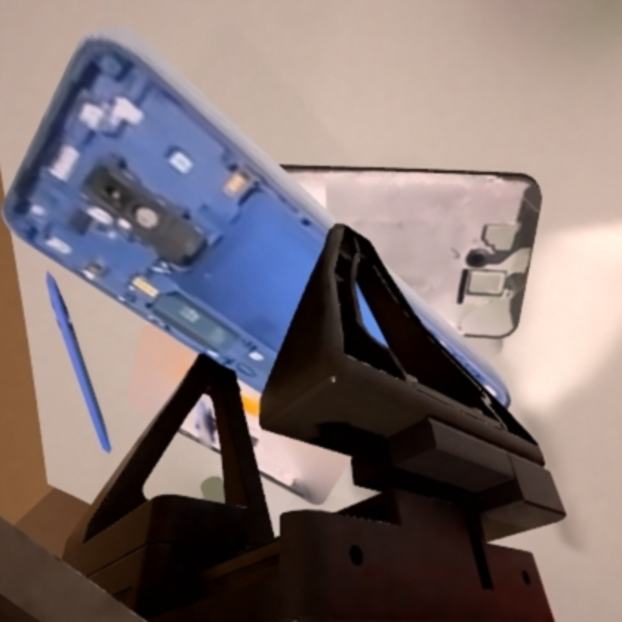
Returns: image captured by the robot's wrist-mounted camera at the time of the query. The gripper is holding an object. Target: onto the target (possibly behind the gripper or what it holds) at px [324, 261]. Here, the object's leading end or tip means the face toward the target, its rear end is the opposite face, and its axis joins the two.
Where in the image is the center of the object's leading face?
(283, 305)
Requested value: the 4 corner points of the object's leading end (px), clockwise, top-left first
(104, 1), (516, 387), (371, 455), (13, 210)
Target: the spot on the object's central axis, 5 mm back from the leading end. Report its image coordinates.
(280, 314)
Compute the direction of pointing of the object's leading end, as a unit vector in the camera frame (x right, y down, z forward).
[0.13, -0.66, 0.74]
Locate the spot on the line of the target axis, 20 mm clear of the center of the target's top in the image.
(309, 278)
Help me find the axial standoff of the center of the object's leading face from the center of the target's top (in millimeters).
49 mm
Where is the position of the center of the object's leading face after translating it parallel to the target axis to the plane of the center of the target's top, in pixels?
(326, 258)
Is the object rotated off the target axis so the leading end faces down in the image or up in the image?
up
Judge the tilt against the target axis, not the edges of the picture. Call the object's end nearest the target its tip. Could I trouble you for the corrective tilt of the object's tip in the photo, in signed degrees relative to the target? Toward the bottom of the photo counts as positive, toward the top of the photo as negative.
+11°
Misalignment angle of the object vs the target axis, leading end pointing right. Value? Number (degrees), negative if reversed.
-10
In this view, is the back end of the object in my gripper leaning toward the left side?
No
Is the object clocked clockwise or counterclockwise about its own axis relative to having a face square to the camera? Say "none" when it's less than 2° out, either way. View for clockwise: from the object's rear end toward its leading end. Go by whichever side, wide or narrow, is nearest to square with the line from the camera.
clockwise
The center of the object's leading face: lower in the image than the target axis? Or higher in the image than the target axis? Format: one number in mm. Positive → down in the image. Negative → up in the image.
-1
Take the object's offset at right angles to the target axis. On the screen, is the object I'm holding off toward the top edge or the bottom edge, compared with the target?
top
